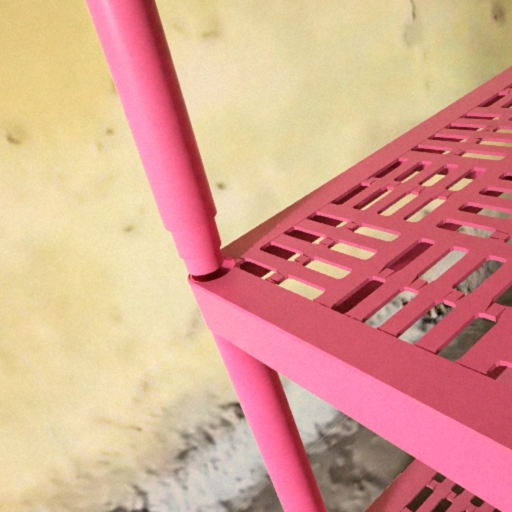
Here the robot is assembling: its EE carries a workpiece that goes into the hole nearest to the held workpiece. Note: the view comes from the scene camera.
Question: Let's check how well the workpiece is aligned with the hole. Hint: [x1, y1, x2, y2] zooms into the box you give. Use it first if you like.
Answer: [110, 120, 330, 340]
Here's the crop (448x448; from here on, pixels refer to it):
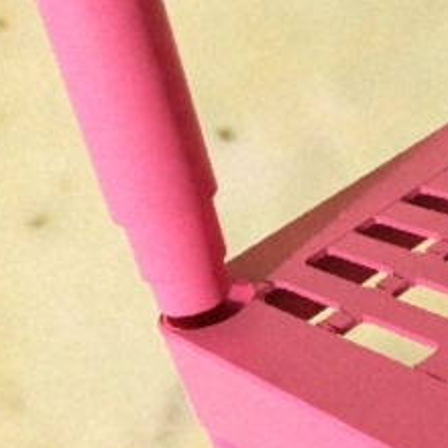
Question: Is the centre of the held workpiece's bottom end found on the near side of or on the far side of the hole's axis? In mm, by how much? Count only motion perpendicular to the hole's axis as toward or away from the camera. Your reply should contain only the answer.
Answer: 0.2 mm to the near side
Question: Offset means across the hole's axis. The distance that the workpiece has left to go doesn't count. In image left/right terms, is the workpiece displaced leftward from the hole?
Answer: Yes
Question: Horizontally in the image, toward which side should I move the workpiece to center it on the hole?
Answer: The right.
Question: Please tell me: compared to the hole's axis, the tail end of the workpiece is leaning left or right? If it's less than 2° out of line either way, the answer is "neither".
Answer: Right
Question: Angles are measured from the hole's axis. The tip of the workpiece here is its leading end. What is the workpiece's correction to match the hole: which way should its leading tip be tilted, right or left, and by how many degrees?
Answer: Right, 3 degrees
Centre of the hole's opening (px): (210, 303)
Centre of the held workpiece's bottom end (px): (193, 295)
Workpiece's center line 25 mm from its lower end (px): (163, 198)
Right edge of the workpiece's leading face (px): (231, 282)
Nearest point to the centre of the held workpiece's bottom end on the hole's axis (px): (204, 290)
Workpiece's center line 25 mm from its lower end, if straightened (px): (157, 200)
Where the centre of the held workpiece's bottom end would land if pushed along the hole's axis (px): (199, 308)
